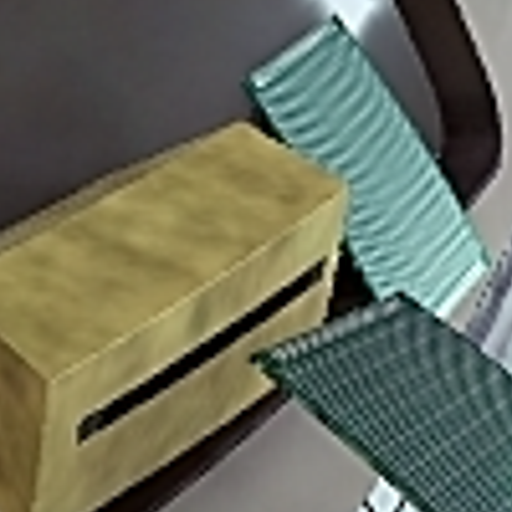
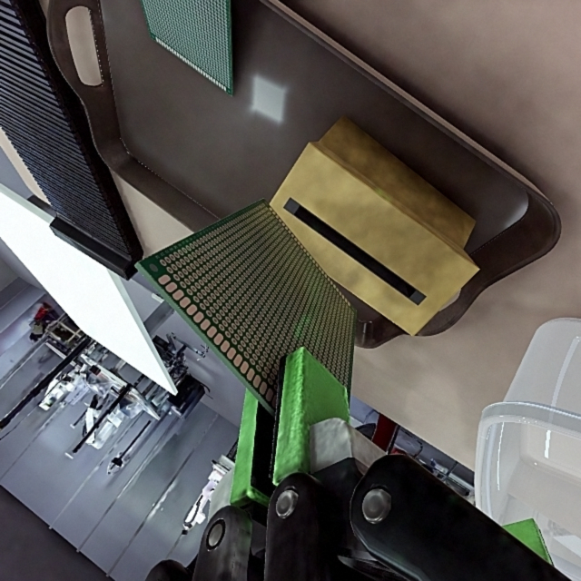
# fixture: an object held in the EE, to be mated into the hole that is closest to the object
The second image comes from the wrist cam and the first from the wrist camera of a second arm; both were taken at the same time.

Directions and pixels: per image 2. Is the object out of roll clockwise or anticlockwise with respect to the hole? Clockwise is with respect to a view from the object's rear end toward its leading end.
Clockwise
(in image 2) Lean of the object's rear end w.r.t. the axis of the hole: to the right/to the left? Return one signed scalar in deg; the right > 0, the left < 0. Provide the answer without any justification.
0
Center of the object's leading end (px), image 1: (333, 322)
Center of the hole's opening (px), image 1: (215, 345)
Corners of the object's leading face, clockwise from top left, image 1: (250, 354), (401, 290), (399, 295), (247, 360)
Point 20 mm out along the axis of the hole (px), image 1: (268, 389)
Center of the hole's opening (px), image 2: (355, 252)
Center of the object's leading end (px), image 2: (310, 256)
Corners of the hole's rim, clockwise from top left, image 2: (299, 205), (416, 290), (409, 298), (293, 214)
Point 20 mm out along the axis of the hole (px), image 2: (354, 262)
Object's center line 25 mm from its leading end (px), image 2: (303, 270)
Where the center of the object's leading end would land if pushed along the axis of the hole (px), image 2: (315, 246)
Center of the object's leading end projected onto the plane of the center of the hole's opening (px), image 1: (270, 276)
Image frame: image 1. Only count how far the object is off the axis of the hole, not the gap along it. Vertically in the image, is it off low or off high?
High
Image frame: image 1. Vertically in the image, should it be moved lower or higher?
Lower
